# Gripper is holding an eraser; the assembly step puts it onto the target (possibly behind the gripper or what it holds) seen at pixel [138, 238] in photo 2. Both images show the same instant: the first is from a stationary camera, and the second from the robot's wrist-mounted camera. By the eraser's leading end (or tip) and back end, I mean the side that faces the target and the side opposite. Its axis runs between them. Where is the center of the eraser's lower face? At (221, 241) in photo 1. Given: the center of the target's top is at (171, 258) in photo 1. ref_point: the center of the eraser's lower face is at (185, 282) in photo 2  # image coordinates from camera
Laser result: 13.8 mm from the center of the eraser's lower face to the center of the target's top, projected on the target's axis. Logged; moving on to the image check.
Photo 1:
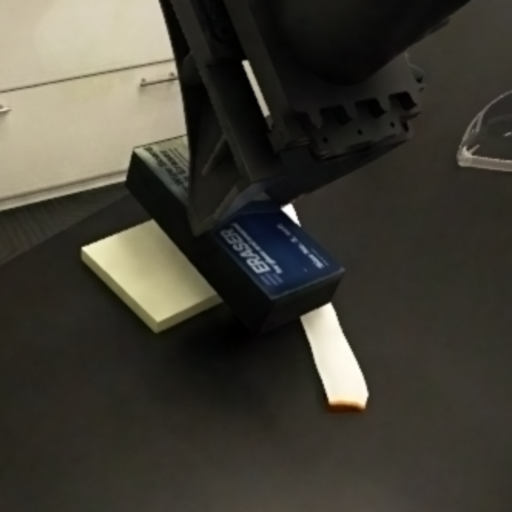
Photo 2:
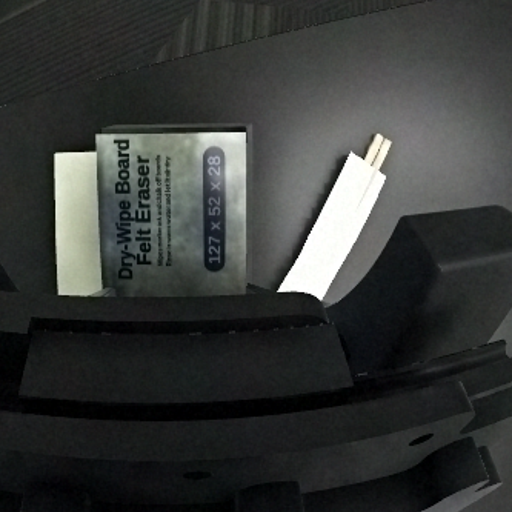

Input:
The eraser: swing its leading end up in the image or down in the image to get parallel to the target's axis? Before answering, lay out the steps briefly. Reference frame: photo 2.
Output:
Leading end at (185, 282)
10 mm back along its center line: (184, 291)
If it were straight, that would be at (182, 286)
The difference has a component of 4.4 px down in the image
At about 2.52 px/mm, that's 4.4 / 2.52 = 1.7 mm
Its back end leans asin(1.7 / 10) = 10° that way, so its leading end points up in the image
Answer: Down
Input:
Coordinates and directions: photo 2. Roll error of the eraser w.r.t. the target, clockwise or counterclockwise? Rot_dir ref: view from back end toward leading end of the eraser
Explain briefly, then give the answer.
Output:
Across its leading end, its midline runs from (118, 281) to (251, 280)
Matched to the target, that would run from (118, 283) to (251, 278)
So it's rolled about 2° clockwise
Answer: Clockwise
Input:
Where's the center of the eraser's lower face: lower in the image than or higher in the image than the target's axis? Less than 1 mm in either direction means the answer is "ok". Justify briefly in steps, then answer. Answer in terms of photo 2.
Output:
Leading end at (185, 282), target at (138, 238)
Gap along the axis ≈ 13.8 mm
Pushed straight on, it lands at (188, 277)
Its miss has a component of 37.5 px down in the image
Scale that way ≈ 2.25 px/mm
Offset = 37.5 / 2.25 = 16.7 mm
Answer: Lower
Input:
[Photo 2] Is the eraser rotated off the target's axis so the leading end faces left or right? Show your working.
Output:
Leading end at (185, 282)
10 mm back along its center line: (184, 291)
If it were straight, that would be at (182, 286)
The difference has a component of 2.0 px right
At about 2.62 px/mm, that's 2.0 / 2.62 = 0.8 mm
Its back end leans asin(0.8 / 10) = 5° that way, so its leading end points left
Answer: Left
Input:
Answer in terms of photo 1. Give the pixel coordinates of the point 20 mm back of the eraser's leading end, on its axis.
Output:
(231, 215)
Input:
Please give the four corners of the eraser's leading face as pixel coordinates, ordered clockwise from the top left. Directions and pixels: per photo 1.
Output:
(123, 186), (195, 166), (330, 304), (254, 337)
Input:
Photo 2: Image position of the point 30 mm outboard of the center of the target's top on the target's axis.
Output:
(122, 244)
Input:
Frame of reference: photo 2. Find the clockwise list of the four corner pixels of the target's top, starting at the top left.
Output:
(53, 152), (224, 144), (230, 325), (58, 321)
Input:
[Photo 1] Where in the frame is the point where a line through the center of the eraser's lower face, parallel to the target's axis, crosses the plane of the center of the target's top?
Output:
(218, 261)
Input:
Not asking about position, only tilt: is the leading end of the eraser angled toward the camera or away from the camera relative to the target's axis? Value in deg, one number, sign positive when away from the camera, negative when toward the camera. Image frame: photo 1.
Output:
5
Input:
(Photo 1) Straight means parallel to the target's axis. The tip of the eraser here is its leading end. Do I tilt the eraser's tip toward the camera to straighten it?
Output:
Yes.
